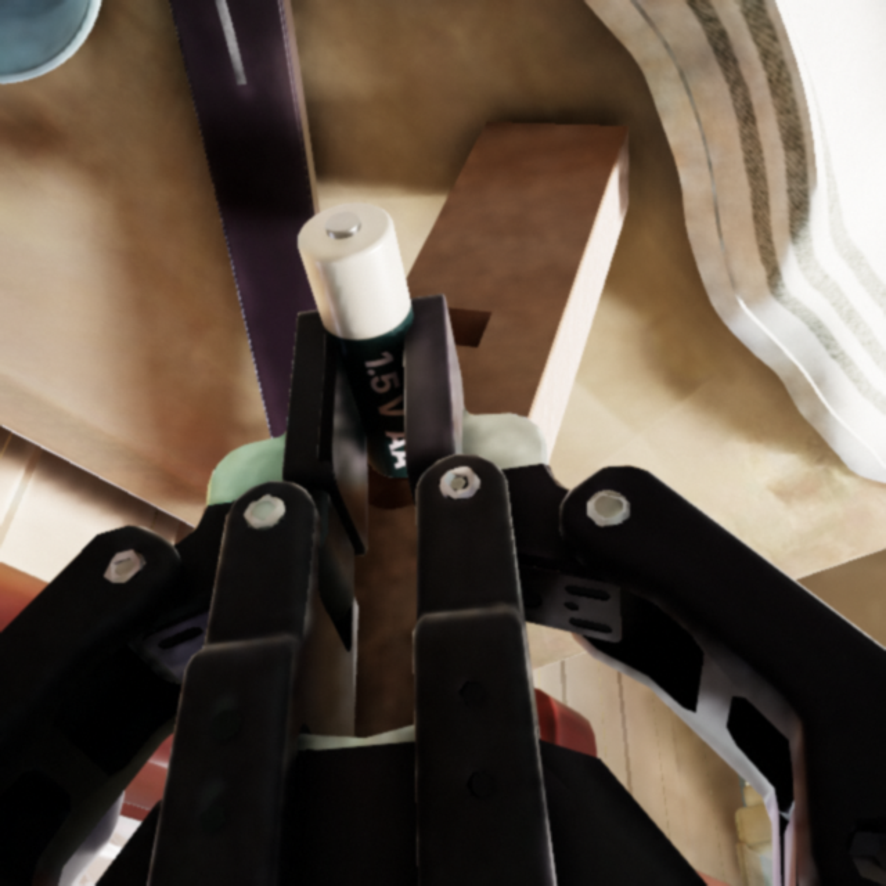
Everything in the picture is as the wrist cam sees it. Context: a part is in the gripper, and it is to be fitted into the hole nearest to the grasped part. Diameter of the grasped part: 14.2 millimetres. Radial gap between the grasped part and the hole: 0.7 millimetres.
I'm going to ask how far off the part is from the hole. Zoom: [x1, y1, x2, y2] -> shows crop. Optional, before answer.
[230, 230, 620, 620]
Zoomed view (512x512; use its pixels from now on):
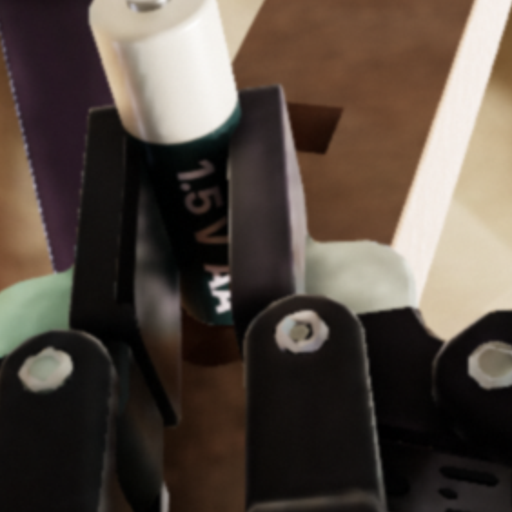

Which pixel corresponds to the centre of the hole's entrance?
(217, 321)

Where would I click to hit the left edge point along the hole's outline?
(165, 337)

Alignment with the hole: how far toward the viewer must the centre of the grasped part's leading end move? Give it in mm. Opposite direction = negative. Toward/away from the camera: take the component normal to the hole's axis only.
2.2

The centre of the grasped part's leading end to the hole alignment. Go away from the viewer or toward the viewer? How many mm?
2.2 mm toward

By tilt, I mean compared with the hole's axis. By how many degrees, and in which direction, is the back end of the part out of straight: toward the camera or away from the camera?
2°, away from the camera

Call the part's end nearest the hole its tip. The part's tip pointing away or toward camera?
toward

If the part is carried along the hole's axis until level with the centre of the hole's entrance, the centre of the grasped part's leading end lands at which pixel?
(233, 304)

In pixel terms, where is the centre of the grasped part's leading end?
(230, 292)

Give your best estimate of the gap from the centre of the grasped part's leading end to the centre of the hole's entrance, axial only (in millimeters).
2.8

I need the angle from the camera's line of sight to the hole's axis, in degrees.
40
